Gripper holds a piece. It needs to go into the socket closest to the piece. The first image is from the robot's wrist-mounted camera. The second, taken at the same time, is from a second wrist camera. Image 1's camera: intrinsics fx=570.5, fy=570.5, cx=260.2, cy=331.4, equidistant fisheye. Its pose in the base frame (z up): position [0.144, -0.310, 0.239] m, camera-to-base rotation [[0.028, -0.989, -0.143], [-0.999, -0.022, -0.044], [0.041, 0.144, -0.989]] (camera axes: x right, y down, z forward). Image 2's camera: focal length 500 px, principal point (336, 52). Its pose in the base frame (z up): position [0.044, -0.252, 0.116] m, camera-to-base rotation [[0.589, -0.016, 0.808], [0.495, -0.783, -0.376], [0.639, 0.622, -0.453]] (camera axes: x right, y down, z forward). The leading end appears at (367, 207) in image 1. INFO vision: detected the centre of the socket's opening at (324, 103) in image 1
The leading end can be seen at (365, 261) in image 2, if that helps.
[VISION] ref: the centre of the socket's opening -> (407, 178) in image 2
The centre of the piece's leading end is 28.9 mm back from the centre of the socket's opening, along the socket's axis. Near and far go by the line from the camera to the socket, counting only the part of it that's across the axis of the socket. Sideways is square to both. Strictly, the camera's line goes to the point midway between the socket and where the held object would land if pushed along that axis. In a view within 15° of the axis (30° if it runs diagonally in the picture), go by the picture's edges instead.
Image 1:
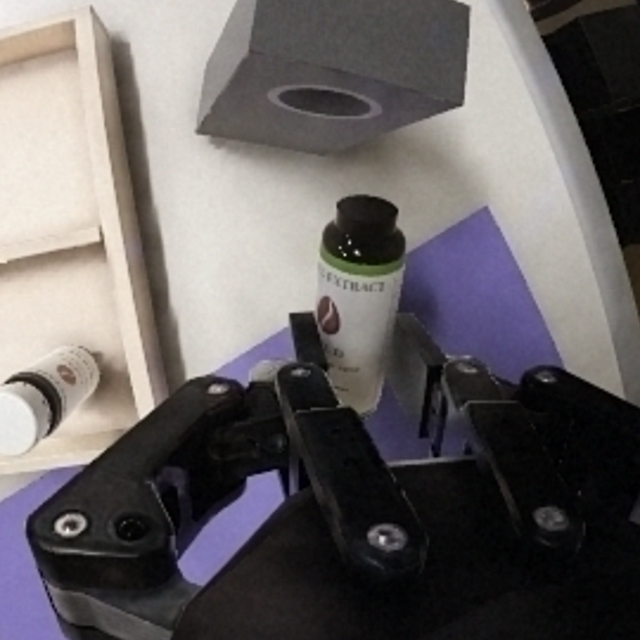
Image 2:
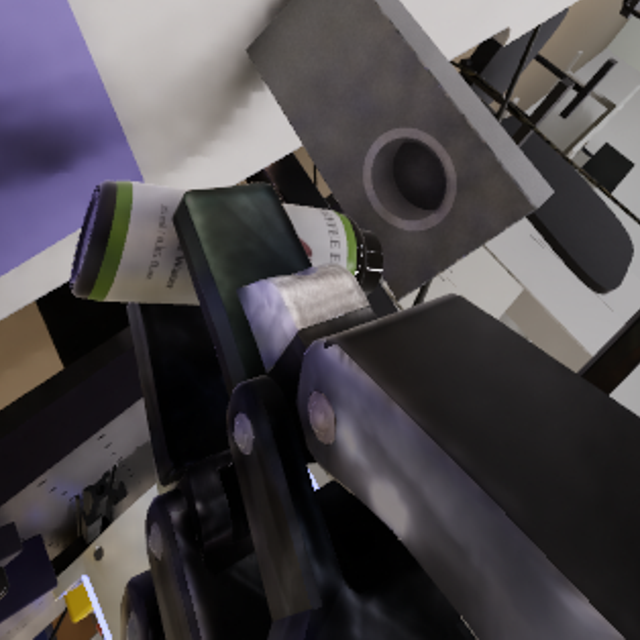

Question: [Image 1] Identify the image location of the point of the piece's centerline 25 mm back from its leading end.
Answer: (358, 288)
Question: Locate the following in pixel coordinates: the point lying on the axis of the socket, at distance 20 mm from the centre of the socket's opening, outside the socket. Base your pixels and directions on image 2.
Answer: (378, 188)
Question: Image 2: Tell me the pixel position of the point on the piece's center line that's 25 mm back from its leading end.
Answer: (281, 254)
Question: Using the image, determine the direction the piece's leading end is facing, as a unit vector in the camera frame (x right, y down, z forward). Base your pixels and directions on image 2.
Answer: [0.85, 0.27, 0.46]
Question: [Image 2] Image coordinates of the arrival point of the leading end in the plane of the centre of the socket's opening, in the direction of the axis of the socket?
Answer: (409, 235)
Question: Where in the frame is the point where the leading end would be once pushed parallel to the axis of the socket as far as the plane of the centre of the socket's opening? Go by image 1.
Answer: (380, 101)
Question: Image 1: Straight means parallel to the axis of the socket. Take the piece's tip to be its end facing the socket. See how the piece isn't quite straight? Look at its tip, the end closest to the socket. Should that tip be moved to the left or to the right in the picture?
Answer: Right
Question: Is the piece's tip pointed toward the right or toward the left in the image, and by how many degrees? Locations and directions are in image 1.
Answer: Toward the left, 3°
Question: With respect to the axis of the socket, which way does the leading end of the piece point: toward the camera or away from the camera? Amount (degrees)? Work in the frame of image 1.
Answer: 31° toward
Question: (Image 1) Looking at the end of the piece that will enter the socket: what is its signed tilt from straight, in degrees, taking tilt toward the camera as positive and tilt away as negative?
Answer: 31°
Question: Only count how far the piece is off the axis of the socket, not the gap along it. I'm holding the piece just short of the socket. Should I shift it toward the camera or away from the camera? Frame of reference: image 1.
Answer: I should shift it away from the camera.
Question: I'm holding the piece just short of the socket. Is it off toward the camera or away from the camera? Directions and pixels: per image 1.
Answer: It's off toward the camera.
